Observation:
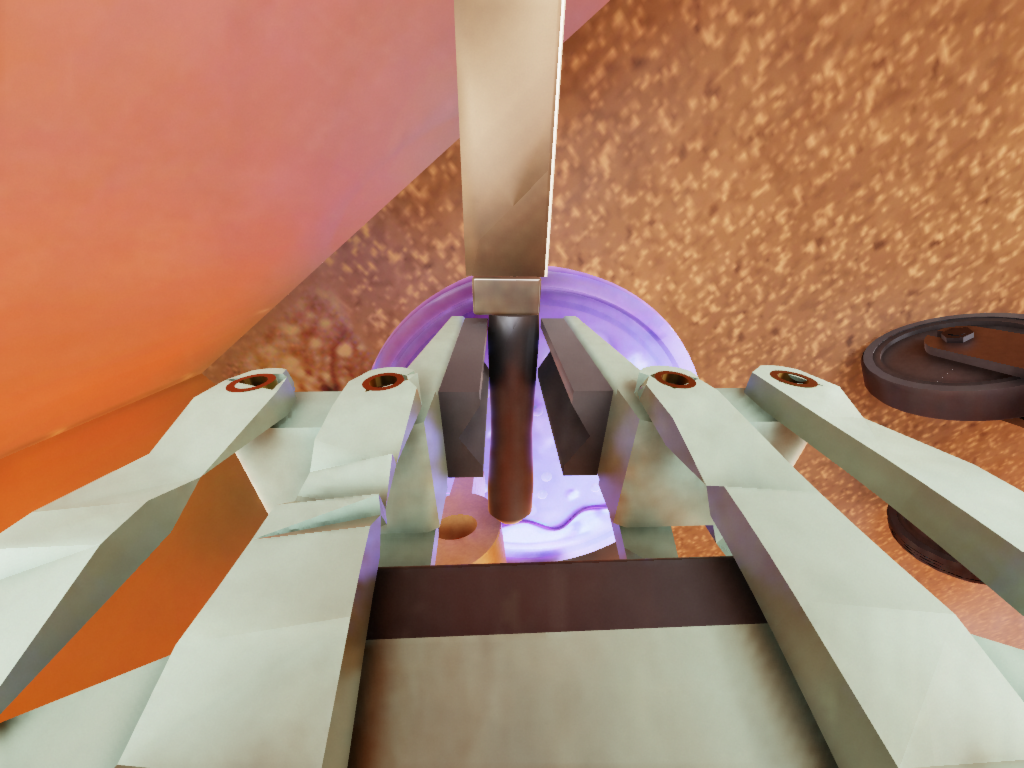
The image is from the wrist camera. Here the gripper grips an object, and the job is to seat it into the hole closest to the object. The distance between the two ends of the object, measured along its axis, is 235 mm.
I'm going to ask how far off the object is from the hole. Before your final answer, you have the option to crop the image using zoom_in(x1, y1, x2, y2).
zoom_in(390, 380, 620, 610)
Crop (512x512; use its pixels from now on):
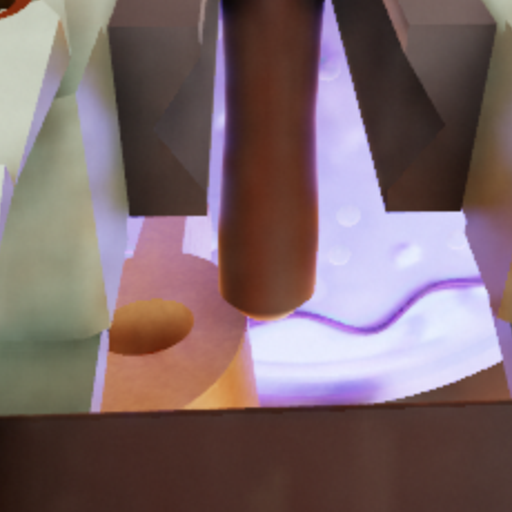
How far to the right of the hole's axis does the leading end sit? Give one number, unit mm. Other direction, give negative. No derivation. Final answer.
+24.6
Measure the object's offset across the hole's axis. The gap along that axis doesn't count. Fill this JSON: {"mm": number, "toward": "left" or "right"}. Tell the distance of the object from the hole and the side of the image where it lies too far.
{"mm": 24.6, "toward": "right"}
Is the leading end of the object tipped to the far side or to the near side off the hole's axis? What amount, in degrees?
Far side, 4°
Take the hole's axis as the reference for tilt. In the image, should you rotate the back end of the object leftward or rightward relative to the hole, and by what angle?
Leftward, 5°
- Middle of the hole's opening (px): [145, 326]
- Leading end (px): [267, 308]
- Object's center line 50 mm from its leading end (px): [270, 105]
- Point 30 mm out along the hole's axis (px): [119, 212]
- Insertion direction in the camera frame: [0.08, 0.91, 0.42]
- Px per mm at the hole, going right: 5.1
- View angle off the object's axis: 38°
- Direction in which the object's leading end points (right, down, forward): [-0.02, 0.89, 0.46]
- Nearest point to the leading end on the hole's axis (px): [143, 317]
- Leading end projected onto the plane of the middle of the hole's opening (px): [268, 317]
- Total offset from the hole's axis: 25.2 mm
